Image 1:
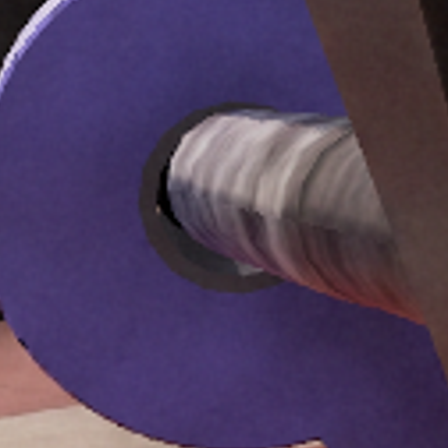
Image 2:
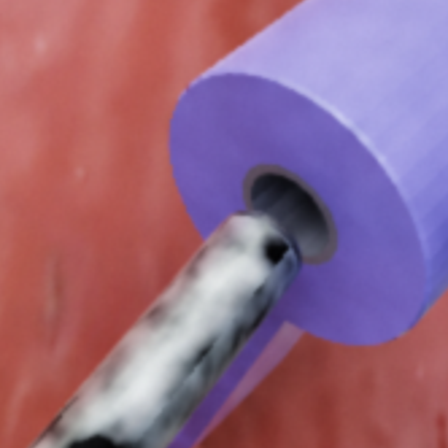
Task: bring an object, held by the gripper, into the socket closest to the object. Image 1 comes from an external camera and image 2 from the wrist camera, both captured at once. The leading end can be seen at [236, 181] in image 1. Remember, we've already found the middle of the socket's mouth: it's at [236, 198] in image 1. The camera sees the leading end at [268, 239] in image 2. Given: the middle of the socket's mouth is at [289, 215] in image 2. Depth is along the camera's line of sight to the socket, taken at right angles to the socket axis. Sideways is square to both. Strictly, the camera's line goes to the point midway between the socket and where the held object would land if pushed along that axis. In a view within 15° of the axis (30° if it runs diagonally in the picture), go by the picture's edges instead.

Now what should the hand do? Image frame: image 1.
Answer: Swing the object's tail end 6 deg left and 4 deg down in the image, pivoting on its leading end. Shift the object 1.6 mm down in the image. Then guide it straight in.
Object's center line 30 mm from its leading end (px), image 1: [340, 204]
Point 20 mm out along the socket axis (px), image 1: [260, 238]
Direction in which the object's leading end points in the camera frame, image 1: [-0.02, -0.05, 1.00]
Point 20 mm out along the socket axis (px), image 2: [158, 331]
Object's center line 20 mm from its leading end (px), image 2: [151, 383]
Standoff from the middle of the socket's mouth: 5.0 mm
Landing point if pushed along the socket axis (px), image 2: [298, 212]
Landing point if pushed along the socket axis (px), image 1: [231, 173]
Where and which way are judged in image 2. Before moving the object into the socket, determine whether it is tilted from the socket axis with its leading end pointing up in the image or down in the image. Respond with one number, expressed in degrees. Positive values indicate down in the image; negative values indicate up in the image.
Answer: -7
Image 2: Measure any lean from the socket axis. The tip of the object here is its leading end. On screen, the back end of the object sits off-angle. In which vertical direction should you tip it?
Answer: Up
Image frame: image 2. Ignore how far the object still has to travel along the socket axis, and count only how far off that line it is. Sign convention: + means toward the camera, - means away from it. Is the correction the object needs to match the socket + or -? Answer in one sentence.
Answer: The correction is -.
